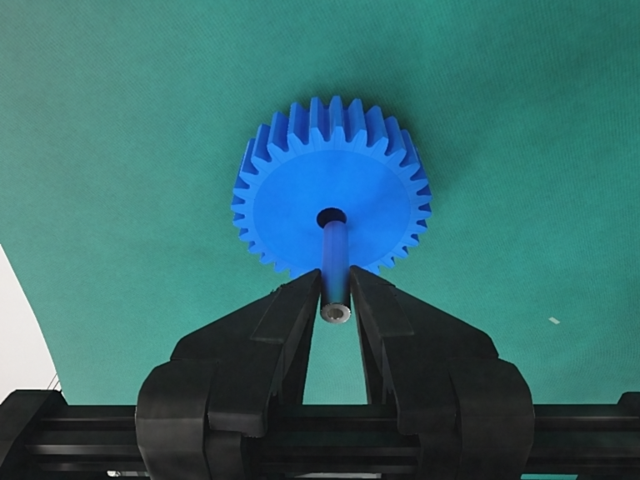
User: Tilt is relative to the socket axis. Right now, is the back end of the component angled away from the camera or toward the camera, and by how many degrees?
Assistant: Toward the camera, 5 degrees
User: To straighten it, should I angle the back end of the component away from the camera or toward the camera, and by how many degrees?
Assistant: Away from the camera, 5 degrees
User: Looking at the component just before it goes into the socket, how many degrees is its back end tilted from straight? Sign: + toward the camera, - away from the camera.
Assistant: +5°
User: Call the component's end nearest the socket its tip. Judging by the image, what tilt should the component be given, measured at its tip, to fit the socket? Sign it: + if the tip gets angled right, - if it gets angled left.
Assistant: -2°
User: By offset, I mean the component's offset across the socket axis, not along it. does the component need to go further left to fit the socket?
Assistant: yes
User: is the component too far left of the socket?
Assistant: no
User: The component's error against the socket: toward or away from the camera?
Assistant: Away
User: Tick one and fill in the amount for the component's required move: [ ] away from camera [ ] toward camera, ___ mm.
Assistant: Toward camera, 3.6 mm
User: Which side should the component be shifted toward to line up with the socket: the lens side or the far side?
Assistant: the lens side
